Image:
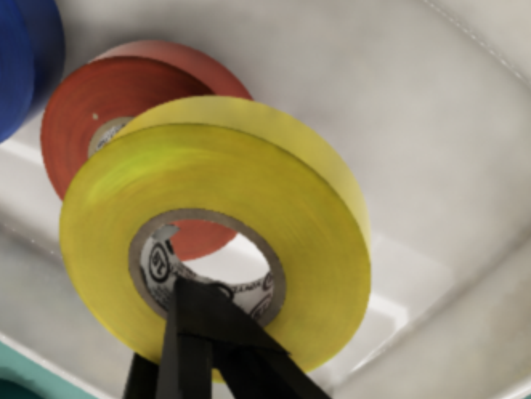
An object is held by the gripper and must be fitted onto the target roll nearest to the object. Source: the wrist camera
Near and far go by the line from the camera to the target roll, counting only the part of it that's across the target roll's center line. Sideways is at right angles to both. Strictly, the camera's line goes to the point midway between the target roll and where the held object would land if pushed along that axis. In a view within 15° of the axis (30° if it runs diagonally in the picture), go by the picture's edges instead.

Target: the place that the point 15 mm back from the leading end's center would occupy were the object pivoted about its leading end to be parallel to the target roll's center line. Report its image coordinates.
(205,273)

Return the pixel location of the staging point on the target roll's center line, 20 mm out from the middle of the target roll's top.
(110,204)

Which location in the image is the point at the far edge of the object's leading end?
(161,313)

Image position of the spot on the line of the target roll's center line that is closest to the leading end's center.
(104,212)

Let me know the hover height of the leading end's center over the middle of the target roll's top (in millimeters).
23.9 mm

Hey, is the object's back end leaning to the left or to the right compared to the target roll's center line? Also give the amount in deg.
right, 0.3 deg

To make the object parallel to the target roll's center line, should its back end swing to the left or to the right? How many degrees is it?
left, 0.3 deg

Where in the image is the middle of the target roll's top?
(139,170)

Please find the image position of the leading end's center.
(223,236)

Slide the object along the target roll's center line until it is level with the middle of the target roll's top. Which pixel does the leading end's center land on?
(245,189)

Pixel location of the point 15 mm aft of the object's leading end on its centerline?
(207,270)

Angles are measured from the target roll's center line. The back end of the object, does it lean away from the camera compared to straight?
No

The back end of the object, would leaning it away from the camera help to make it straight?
Yes

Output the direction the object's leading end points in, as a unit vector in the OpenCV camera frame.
[0.25, -0.65, 0.72]
